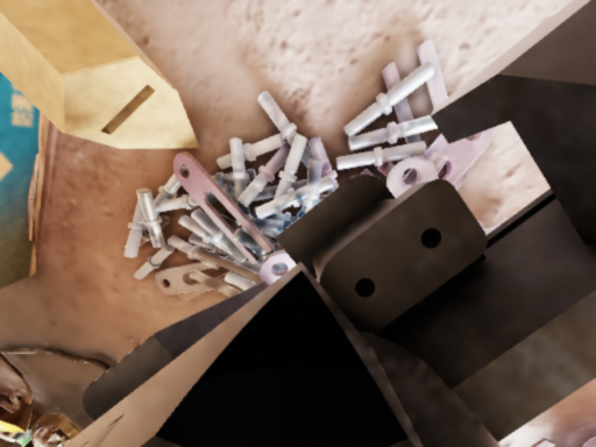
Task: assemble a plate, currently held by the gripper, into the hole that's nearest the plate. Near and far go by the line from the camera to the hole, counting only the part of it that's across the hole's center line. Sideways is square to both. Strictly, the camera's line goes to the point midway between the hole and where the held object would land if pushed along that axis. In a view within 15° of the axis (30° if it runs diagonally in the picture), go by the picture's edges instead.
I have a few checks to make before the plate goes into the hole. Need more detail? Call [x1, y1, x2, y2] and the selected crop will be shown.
[50, 70, 370, 390]
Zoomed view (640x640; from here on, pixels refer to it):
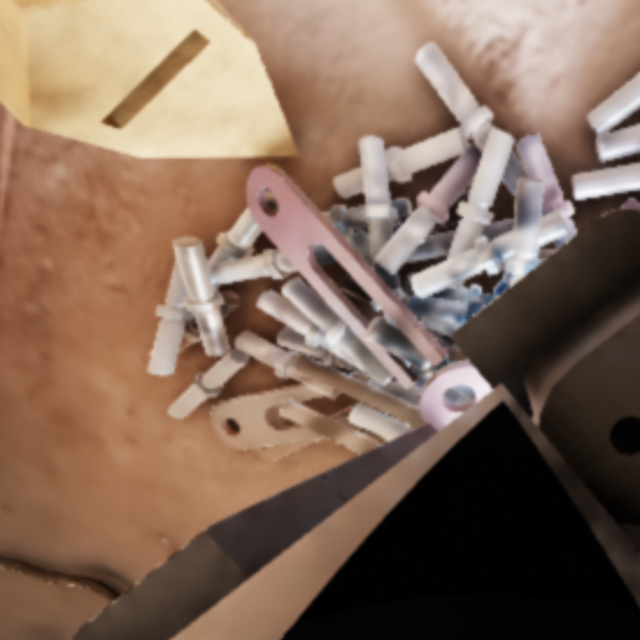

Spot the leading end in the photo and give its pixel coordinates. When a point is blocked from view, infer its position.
(436, 373)

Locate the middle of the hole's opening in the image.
(156, 81)

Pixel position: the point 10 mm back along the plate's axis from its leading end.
(459, 395)

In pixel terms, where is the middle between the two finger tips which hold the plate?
(484, 399)

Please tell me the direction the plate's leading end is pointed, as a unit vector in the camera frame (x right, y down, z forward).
[-0.61, -0.70, -0.38]

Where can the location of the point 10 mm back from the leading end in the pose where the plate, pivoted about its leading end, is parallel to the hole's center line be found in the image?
(460, 399)

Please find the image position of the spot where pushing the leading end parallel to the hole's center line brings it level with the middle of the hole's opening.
(194, 113)

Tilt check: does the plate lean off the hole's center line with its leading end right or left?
left

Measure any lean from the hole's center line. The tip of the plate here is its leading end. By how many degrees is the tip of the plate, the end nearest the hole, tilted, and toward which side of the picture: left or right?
3° to the left

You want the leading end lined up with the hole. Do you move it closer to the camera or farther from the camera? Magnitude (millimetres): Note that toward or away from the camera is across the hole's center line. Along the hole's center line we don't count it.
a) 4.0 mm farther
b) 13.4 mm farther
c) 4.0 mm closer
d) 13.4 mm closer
d

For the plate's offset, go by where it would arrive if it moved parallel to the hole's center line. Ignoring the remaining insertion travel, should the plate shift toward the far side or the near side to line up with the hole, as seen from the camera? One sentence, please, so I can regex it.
It should shift toward the near side.

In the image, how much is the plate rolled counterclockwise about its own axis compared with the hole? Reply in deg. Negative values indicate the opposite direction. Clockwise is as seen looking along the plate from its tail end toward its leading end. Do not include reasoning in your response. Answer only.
9

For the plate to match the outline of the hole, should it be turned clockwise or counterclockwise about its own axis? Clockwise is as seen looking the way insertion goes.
clockwise

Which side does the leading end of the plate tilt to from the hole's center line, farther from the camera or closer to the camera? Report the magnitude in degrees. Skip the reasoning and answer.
14° closer

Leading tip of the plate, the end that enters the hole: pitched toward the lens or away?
Toward the lens
